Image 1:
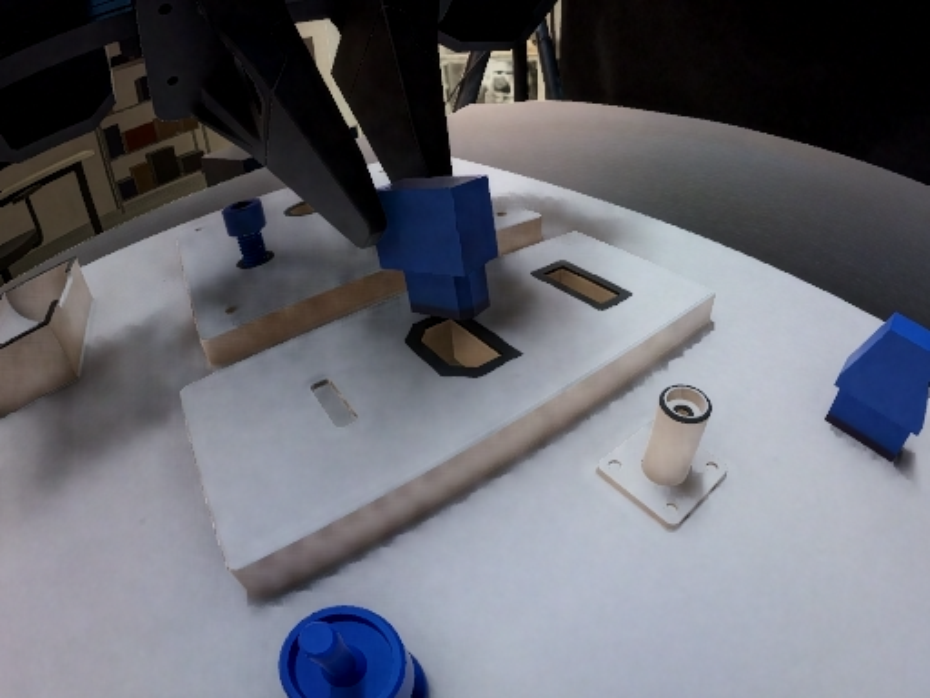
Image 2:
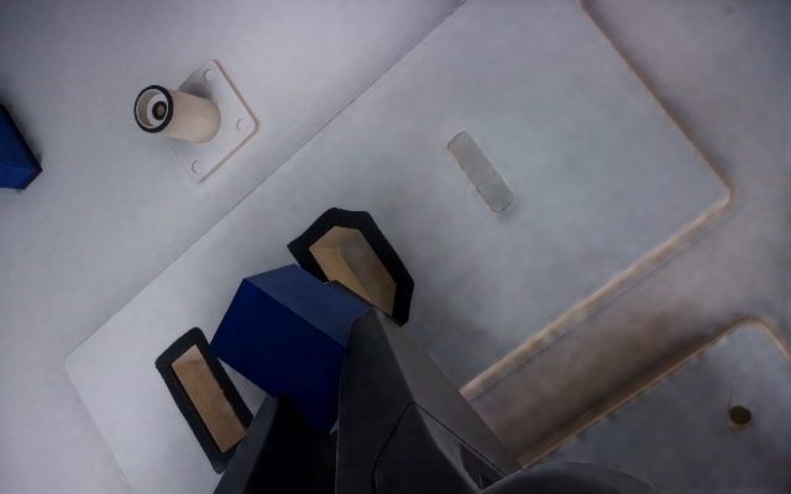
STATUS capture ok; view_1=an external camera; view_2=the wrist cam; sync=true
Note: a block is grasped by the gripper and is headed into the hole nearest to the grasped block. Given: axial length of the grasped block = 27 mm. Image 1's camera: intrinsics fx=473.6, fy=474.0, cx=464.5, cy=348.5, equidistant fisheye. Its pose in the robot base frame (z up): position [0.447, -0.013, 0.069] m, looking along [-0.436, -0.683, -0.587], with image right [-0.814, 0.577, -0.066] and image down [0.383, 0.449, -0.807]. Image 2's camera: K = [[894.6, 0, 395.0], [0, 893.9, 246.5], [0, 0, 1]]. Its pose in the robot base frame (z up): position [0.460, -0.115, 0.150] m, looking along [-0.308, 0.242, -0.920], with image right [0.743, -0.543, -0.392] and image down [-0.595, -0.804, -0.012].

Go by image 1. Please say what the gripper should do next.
Swing the block's back end 4° right and 7° closer to the camera, pivoting on its leading end. Shift the block 1 mm right and 8 mm closer to the camera. Then slide it straight in.

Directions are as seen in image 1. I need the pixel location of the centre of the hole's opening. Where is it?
[455, 342]

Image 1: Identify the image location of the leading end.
[446, 308]

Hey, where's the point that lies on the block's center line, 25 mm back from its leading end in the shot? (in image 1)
[426, 190]

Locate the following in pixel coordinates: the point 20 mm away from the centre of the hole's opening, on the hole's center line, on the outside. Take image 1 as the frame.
[446, 250]

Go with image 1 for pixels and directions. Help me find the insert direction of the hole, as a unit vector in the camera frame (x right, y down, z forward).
[0.07, 0.81, 0.59]

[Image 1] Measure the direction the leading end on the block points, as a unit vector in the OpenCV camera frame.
[0.14, 0.86, 0.48]

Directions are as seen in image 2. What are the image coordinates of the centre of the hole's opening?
[355, 274]

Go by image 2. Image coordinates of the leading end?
[356, 321]

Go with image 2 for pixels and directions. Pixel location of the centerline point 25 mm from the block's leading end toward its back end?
[290, 354]

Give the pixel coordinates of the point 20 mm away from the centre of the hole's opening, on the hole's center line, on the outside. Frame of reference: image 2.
[296, 276]

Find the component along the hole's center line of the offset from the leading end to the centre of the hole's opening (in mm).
4 mm

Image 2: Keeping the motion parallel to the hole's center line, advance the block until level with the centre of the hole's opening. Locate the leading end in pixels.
[365, 319]

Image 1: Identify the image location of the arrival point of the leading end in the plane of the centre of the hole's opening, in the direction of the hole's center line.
[448, 322]
